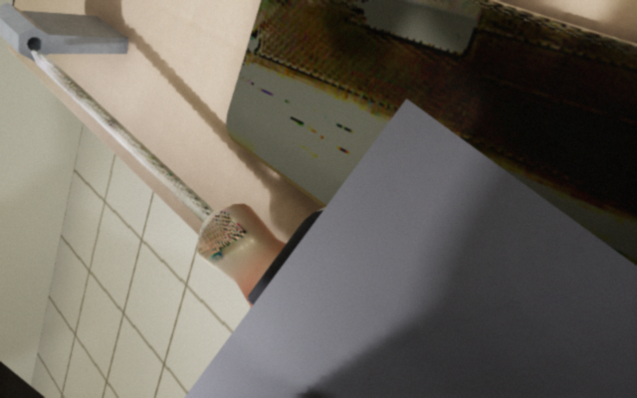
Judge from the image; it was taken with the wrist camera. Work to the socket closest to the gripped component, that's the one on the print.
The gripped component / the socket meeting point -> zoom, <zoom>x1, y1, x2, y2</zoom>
<zoom>0, 0, 100, 100</zoom>
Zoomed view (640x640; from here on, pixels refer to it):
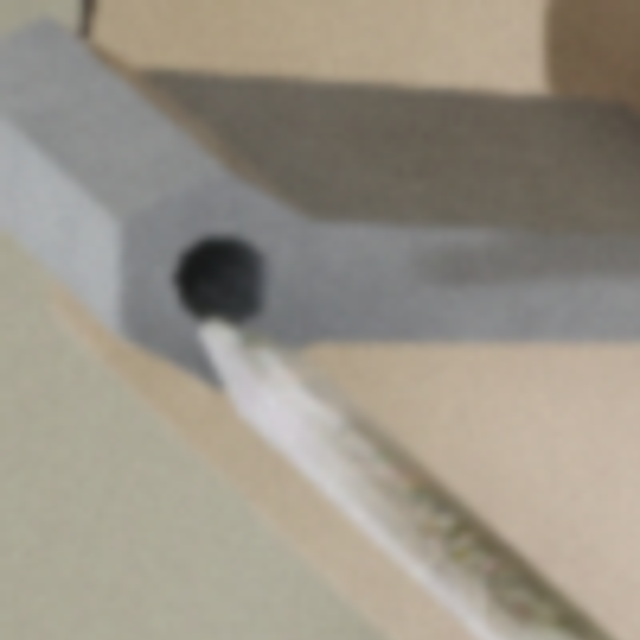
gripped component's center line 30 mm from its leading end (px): [440, 538]
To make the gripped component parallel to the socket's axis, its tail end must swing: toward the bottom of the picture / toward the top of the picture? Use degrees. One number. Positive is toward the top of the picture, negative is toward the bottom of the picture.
7.8
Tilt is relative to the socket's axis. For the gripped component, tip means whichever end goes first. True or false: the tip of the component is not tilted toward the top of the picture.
False
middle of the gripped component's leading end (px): [216, 332]
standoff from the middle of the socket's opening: 5.6 mm
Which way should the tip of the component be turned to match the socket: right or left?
Right
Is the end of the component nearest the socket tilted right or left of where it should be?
left
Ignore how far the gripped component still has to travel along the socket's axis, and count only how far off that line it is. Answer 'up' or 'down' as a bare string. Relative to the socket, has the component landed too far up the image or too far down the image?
down
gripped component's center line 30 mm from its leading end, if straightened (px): [386, 491]
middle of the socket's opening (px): [224, 281]
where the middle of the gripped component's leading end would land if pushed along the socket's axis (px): [187, 305]
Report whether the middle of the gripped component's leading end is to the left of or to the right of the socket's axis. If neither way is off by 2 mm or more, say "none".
left
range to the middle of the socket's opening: 29.0 cm
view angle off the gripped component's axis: 33.9°
